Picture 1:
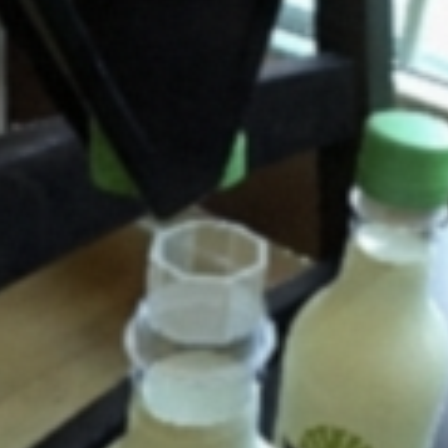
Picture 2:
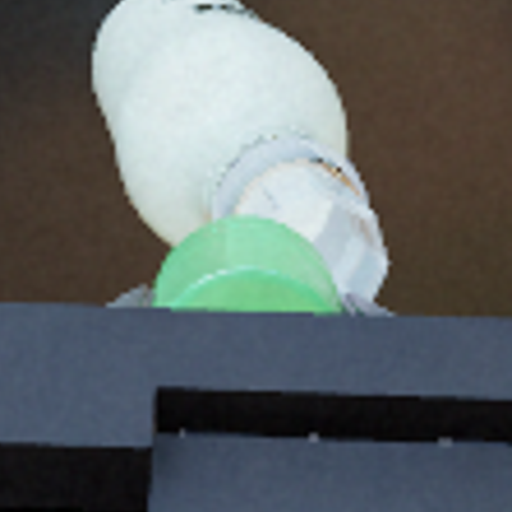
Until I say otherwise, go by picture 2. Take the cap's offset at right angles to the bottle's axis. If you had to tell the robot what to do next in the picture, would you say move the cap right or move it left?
I'd say move it right.
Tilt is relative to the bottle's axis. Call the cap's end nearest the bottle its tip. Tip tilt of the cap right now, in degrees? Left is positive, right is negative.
-10°
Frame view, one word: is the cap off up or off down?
down
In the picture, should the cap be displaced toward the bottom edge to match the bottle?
No
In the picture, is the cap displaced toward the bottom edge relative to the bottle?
Yes
